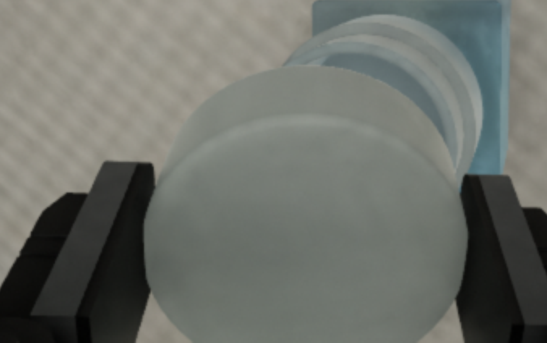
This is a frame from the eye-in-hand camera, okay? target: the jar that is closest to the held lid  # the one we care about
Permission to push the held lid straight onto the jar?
Not yet. Swing the held lid's rear end 13° left and 17° up in the image, pivoting on its leading end. Move the held lid 0.6 mm left. Then slide it straight on.
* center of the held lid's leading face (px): [310, 194]
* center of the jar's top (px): [351, 146]
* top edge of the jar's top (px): [350, 40]
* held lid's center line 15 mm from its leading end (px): [307, 247]
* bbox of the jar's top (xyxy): [252, 43, 455, 246]
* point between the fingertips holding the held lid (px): [308, 230]
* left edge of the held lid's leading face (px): [164, 205]
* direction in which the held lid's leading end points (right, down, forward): [-0.06, -0.44, 0.90]
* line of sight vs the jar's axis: 19°
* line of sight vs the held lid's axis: 34°
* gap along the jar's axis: 34.1 mm
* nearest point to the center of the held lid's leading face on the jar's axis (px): [307, 192]
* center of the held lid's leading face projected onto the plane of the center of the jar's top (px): [354, 147]
